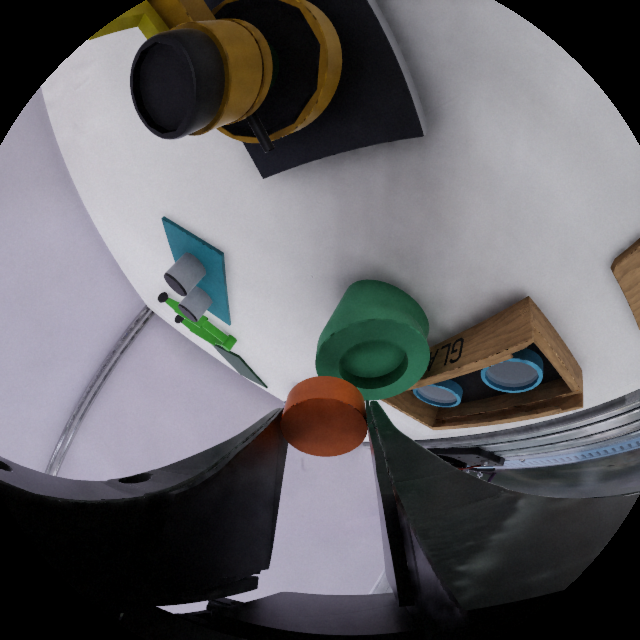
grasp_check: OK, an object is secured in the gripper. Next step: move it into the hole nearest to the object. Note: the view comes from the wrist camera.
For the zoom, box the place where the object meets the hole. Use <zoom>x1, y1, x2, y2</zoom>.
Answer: <zoom>170, 220, 450, 500</zoom>
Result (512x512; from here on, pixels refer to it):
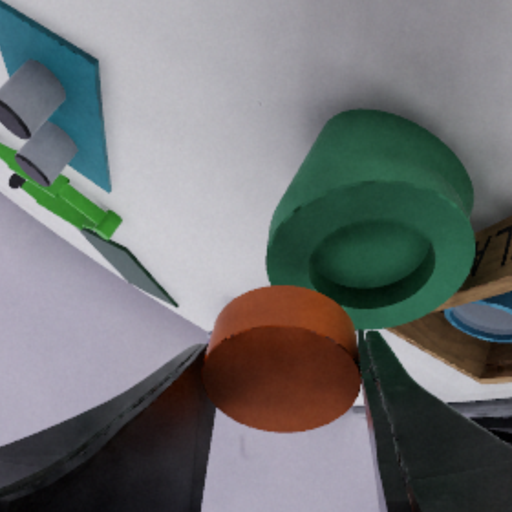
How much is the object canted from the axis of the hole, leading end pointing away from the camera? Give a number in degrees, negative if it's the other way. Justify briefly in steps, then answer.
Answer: Leading end at (284, 343)
10 mm back along its center line: (282, 371)
If it were straight, that would be at (281, 377)
The difference has a component of 5.2 px towards the camera
At about 2.16 px/mm, that's 5.2 / 2.16 = 2.4 mm
Its tail end leans asin(2.4 / 10) = 14° that way, so its leading end points away from the camera
Answer: 14
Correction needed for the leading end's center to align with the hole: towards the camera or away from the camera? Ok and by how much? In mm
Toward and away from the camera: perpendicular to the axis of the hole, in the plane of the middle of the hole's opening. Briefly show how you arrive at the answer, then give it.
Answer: Leading end at (284, 343), hole at (372, 268)
Gap along the axis ≈ 27.3 mm
Pushed straight in, it lands at (289, 265)
Its miss has a component of 6.4 px towards the camera
Scale that way ≈ 2.37 px/mm
Offset = 6.4 / 2.37 = 2.7 mm
Answer: Away, 2.7 mm
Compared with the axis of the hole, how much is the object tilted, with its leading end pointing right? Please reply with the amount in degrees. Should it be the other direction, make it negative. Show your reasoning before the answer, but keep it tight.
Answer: Leading end at (284, 343)
10 mm back along its center line: (282, 371)
If it were straight, that would be at (281, 377)
The difference has a component of 1.0 px right
At about 4.26 px/mm, that's 1.0 / 4.26 = 0.2 mm
Its tail end leans asin(0.2 / 10) = 1° that way, so its leading end points left
Answer: -1
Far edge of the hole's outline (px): (369, 308)
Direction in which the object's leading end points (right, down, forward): [0.07, -0.37, 0.93]
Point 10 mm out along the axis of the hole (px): (375, 294)
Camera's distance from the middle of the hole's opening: 13.6 cm
